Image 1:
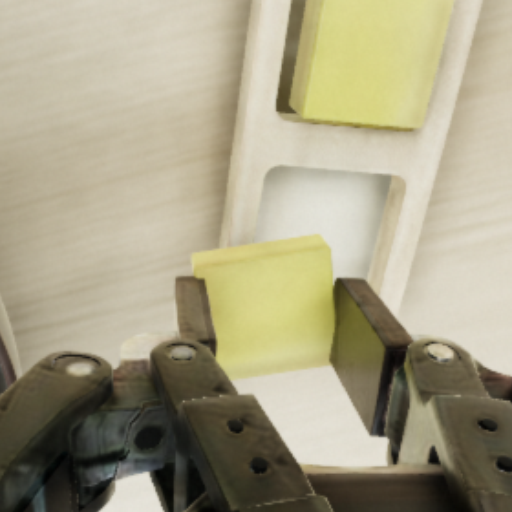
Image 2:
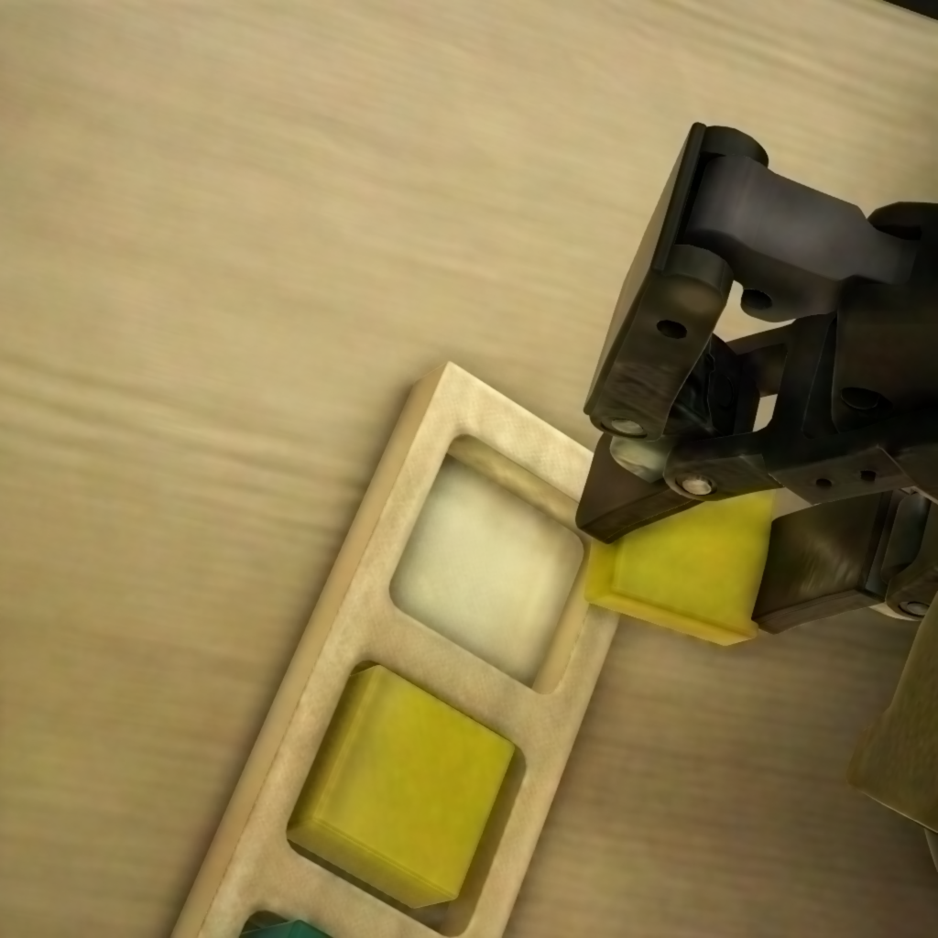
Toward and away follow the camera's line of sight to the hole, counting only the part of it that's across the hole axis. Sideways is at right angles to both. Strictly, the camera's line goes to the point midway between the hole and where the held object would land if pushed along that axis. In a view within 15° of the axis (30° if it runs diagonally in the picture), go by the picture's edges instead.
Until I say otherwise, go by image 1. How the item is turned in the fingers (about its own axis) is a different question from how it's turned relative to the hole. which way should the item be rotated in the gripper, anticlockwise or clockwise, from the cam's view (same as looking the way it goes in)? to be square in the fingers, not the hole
clockwise
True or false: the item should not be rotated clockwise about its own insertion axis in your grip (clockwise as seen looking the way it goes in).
False
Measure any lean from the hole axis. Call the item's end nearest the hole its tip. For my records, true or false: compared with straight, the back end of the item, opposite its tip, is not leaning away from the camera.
True
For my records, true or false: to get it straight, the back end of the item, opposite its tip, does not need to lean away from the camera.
False
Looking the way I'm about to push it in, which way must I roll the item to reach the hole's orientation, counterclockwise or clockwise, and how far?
Clockwise, 14°.
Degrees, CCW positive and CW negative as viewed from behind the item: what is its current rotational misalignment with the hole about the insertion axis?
14°
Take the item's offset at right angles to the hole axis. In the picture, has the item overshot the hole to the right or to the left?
It has overshot to the left.
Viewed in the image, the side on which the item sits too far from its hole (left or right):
Left
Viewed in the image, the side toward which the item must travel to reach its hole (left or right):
Right
